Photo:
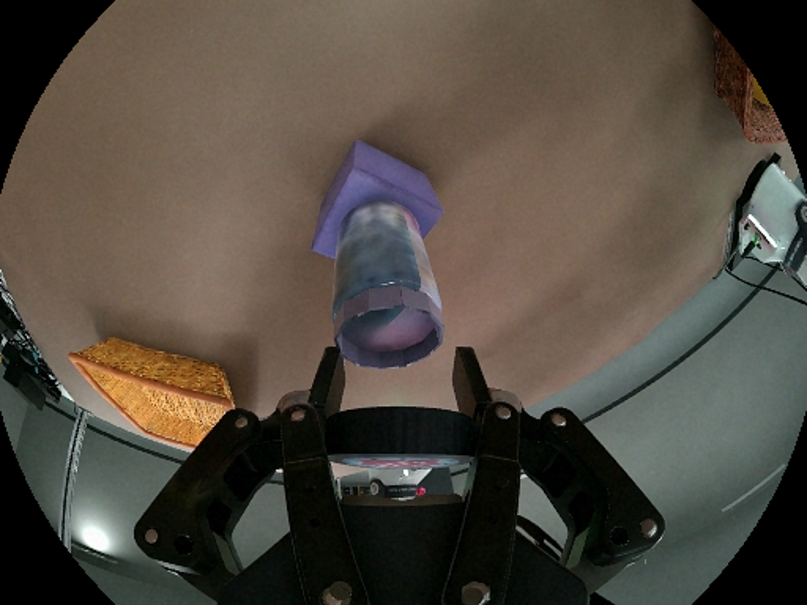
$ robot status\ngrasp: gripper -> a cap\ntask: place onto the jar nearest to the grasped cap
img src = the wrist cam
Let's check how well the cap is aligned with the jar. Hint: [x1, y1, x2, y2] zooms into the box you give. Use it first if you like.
[270, 250, 530, 510]
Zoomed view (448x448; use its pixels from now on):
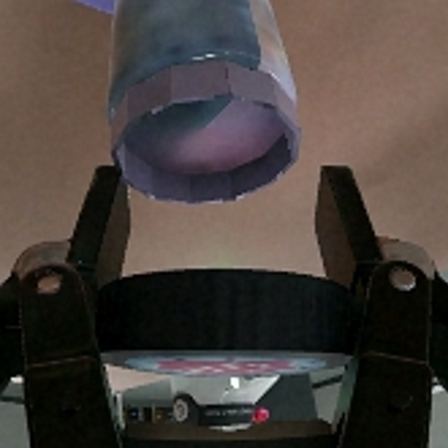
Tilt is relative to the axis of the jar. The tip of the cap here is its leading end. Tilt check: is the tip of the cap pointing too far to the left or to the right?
right
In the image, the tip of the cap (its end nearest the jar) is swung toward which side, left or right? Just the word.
right
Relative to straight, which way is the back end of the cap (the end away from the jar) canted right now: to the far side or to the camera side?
Far side
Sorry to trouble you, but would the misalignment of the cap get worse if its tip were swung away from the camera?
No
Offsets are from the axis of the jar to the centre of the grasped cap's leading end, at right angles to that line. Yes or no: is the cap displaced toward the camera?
No
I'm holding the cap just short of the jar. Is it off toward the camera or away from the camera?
It's off away from the camera.
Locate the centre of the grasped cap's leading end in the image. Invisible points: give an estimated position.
(225, 303)
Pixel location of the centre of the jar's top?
(208, 157)
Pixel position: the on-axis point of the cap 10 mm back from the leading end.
(225, 351)
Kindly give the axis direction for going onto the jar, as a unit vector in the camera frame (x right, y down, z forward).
[-0.12, -0.73, 0.67]
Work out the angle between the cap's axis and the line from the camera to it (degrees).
77 degrees
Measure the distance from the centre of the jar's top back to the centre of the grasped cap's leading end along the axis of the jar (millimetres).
35.4 mm
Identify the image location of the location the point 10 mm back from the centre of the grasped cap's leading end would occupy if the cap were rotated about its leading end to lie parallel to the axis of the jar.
(231, 350)
